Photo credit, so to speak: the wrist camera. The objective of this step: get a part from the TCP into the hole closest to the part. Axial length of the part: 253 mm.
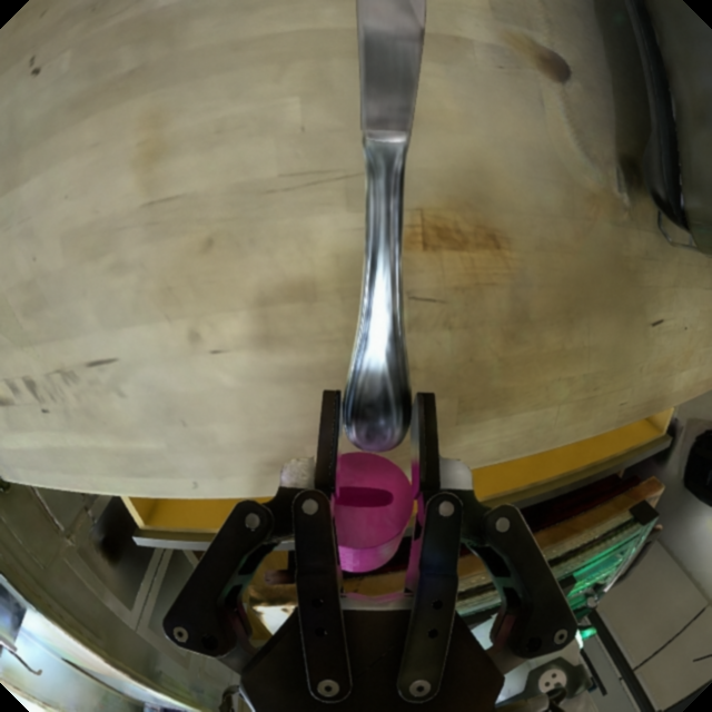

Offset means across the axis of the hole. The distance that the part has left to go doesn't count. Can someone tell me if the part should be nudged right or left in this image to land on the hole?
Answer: It should be nudged left.

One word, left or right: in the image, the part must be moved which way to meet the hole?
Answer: left

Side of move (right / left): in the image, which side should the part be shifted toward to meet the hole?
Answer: Left

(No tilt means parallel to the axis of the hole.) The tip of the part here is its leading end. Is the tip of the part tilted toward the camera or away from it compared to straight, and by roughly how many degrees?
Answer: Toward the camera, 14°

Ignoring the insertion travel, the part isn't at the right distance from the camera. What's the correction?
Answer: Bring it closer to the camera.

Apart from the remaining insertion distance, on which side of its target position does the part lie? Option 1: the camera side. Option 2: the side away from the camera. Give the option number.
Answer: 2

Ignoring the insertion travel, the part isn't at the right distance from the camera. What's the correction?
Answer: Bring it closer to the camera.
